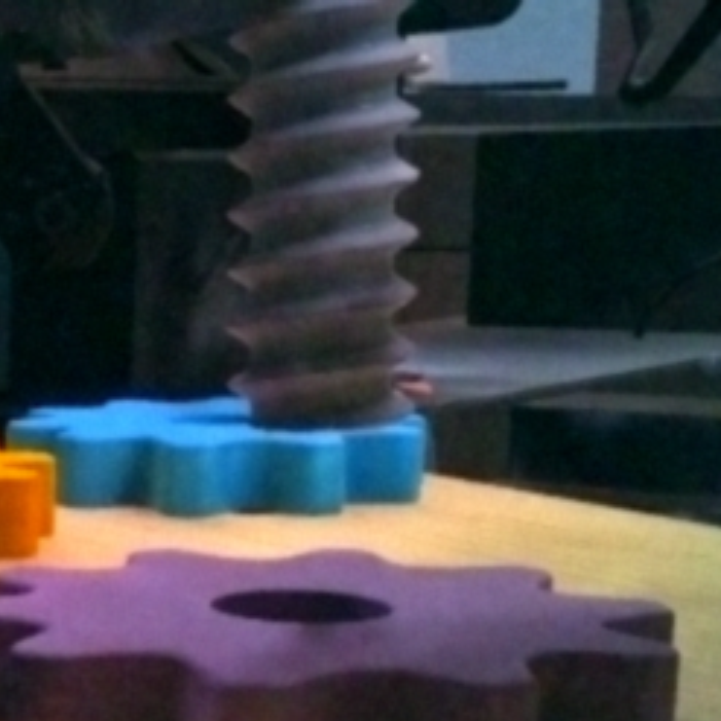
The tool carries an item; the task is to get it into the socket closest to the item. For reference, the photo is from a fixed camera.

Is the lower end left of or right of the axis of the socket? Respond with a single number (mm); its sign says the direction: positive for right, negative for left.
1
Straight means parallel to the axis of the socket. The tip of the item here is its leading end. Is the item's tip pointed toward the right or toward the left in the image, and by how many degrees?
Toward the right, 2°
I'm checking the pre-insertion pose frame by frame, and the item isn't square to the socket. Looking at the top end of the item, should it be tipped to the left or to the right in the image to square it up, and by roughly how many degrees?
To the right, about 2°
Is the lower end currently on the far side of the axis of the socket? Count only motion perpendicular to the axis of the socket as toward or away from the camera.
No
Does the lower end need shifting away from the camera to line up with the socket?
Yes
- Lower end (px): (329, 426)
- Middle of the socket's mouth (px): (300, 605)
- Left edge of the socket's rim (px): (209, 602)
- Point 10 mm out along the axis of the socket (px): (305, 476)
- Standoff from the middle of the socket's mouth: 15 mm
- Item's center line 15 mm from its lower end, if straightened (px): (338, 212)
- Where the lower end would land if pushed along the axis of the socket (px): (320, 630)
